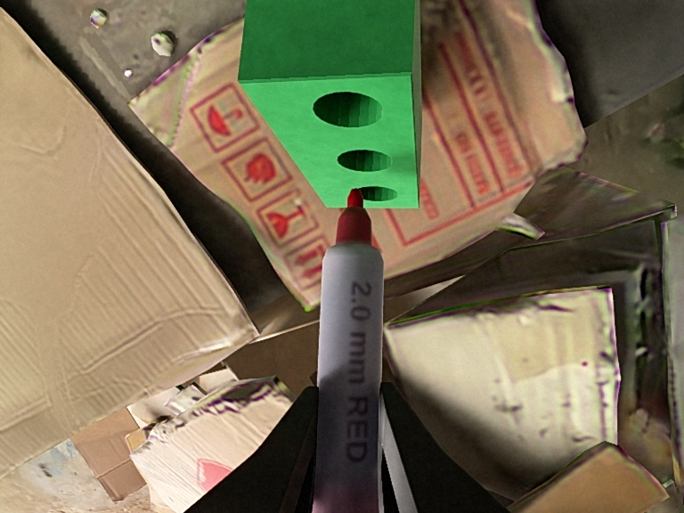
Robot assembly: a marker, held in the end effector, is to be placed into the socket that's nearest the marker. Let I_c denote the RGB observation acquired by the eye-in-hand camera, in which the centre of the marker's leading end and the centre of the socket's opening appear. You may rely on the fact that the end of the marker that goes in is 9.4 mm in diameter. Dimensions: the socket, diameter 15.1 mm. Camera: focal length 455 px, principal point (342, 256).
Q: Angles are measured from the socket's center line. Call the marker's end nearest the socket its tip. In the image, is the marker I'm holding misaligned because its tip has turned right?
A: No

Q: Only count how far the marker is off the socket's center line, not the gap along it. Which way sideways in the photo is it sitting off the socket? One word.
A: left
